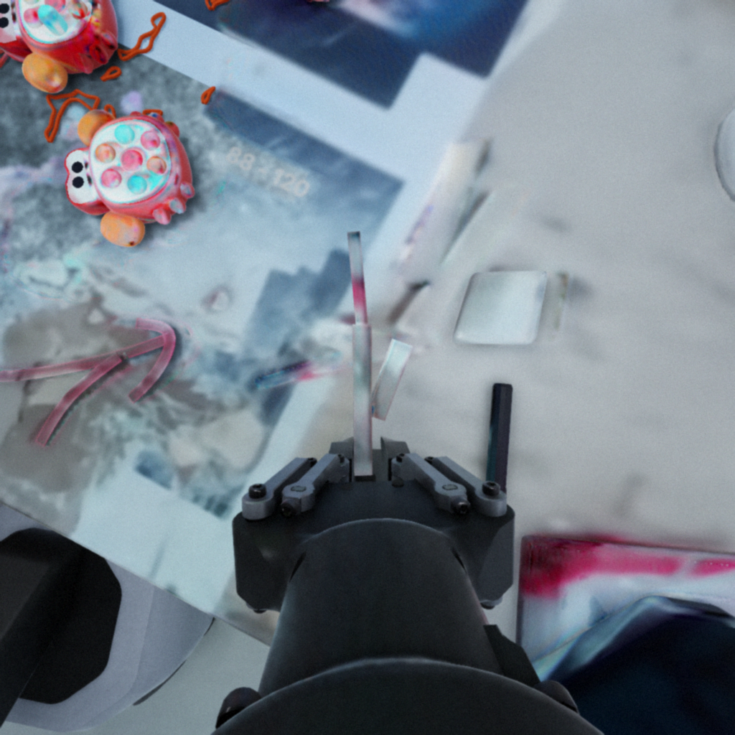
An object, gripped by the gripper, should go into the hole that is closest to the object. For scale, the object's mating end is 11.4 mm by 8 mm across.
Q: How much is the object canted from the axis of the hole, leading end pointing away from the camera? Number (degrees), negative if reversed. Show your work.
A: If it were straight, the object would be seen about 52° from end-on
It's seen about 63° from end-on
Its rear end leans 63 - 52 = 11° away from the camera, so its leading end points towards the camera
=> -11
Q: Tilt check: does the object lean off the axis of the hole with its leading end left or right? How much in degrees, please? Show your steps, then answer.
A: Leading end at (362, 472)
50 mm back along its center line: (360, 395)
If it were straight, that would be at (366, 400)
The difference has a component of 6.6 px left
At about 1.7 px/mm, that's 6.6 / 1.7 = 3.9 mm
Its rear end leans asin(3.9 / 50) = 4° that way, so its leading end points right
=> Right, 4°
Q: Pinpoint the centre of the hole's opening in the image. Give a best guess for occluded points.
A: (365, 479)
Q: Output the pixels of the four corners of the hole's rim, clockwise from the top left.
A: (355, 474), (375, 474), (376, 484), (355, 484)
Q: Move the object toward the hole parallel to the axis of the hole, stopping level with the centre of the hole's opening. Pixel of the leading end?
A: (362, 479)
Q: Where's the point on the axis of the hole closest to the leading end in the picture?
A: (366, 472)
